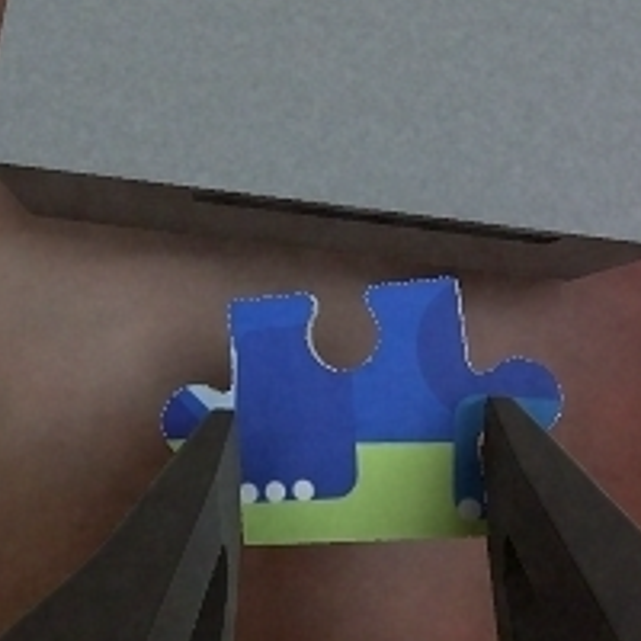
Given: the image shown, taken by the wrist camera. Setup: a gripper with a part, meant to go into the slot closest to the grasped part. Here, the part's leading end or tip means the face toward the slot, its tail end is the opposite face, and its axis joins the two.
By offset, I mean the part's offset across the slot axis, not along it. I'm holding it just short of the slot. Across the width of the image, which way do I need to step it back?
To the right.
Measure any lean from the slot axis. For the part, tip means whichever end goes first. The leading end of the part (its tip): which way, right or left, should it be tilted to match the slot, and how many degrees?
Right, 10°
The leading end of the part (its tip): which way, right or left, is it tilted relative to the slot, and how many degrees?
Left, 10°
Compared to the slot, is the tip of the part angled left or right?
Left.
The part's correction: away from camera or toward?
Away from the camera.
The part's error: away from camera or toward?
Toward the camera.
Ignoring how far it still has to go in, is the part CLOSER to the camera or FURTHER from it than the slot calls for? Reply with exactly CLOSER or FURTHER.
CLOSER
